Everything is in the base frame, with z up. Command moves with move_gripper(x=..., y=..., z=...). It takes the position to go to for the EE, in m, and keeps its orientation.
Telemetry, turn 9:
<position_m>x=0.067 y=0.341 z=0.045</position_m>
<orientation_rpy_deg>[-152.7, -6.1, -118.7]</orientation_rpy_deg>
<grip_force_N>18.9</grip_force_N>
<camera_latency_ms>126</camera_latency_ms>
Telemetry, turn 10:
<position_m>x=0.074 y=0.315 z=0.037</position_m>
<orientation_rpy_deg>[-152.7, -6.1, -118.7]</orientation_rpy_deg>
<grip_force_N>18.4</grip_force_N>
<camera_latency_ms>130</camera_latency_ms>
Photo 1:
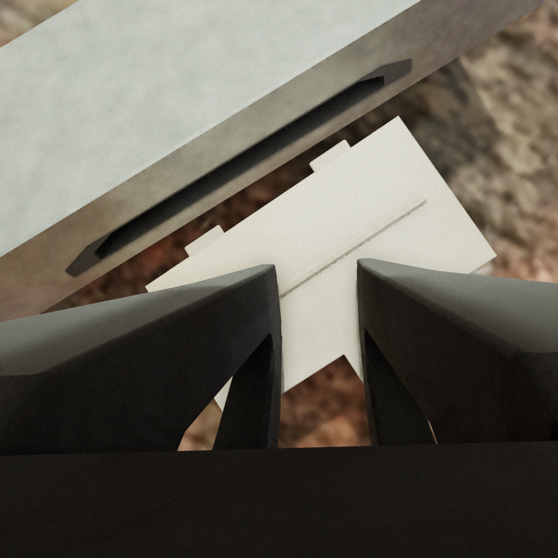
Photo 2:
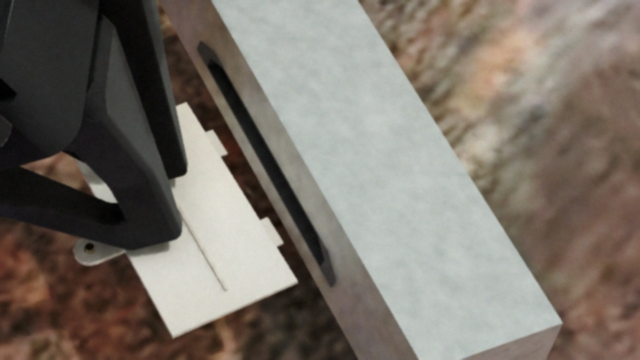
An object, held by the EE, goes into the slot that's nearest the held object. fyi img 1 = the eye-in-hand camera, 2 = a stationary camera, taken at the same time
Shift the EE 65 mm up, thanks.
move_gripper(x=0.074, y=0.315, z=0.102)
